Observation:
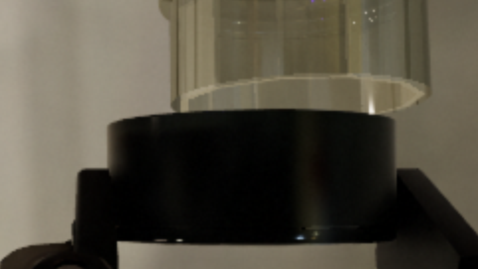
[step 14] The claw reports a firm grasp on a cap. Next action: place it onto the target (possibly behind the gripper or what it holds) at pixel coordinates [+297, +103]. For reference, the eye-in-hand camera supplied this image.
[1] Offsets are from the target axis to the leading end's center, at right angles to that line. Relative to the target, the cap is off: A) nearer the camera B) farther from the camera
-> A
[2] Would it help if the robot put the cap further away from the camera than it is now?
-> Yes
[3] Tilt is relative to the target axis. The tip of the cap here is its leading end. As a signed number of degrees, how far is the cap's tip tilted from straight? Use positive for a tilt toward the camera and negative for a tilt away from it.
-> +4.4°
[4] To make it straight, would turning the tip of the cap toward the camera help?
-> No
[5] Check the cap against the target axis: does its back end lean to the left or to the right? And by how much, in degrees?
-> left, 1.2°
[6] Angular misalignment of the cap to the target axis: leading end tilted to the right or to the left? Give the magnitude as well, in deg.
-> right, 1.2°
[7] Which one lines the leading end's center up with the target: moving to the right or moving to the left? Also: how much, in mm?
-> right, 10 mm
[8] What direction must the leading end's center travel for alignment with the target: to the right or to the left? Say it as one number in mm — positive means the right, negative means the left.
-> +10
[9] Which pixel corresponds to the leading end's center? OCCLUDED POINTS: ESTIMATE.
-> (247, 124)
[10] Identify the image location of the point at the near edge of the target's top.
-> (300, 75)
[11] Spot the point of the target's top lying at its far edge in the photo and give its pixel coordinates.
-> (294, 123)
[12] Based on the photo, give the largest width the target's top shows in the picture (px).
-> 246 px
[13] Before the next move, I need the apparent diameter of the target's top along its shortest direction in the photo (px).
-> 47 px
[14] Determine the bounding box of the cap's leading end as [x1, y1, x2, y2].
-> [106, 108, 395, 136]
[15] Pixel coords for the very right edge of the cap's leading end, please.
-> (395, 121)
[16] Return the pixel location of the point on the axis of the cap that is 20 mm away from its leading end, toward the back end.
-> (248, 228)
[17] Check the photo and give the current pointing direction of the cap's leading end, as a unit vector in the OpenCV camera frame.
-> [0.00, -1.00, 0.02]
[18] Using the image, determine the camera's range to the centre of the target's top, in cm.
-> 17.9 cm
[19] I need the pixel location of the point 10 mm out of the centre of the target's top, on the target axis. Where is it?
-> (298, 152)
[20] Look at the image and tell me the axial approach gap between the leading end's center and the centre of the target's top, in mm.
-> 6 mm
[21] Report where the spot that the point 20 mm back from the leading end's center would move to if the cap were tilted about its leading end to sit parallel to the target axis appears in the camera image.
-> (250, 228)
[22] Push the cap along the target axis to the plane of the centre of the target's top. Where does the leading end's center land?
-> (247, 96)
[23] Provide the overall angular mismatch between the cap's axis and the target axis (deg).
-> 4.6°
